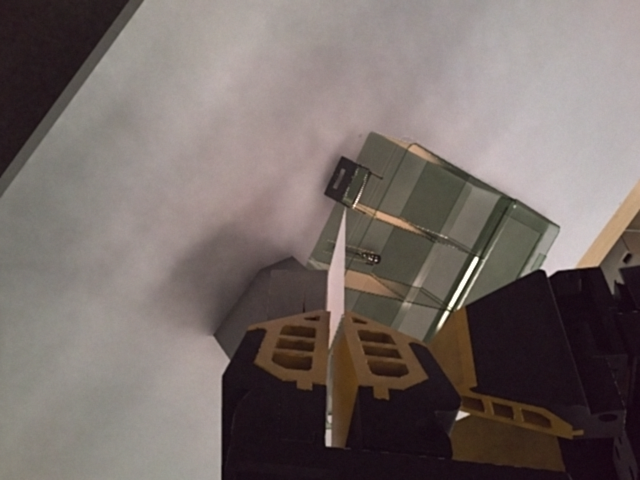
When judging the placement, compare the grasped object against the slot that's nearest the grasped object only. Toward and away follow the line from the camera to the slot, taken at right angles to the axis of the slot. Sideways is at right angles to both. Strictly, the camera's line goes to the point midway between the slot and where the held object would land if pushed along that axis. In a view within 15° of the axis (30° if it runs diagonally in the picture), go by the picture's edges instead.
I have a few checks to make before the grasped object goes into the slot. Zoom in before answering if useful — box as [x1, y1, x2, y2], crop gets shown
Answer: [180, 210, 450, 480]
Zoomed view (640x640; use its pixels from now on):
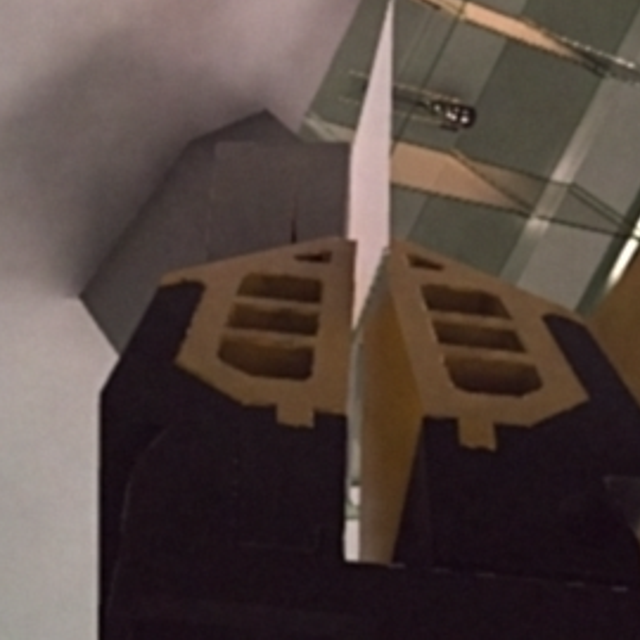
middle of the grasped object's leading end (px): [350, 253]
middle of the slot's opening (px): [295, 275]
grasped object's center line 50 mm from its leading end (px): [382, 146]
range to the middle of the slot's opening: 25.3 cm
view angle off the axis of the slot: 22.2°
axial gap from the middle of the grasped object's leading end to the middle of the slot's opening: 30 mm
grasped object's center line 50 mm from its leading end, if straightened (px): [310, 130]
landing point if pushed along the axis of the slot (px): [367, 307]
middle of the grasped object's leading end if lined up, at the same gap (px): [270, 219]
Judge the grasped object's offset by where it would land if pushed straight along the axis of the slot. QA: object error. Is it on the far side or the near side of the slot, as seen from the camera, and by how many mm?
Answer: Near side, 12 mm
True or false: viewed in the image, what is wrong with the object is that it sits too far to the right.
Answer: True
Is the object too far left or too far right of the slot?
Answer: right
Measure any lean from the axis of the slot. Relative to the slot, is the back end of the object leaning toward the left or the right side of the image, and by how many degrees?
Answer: Toward the right side, 10.3 degrees
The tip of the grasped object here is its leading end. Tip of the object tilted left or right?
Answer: Left
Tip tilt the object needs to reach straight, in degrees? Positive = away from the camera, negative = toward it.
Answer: -7.1°
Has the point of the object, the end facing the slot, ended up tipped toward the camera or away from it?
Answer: Away from it
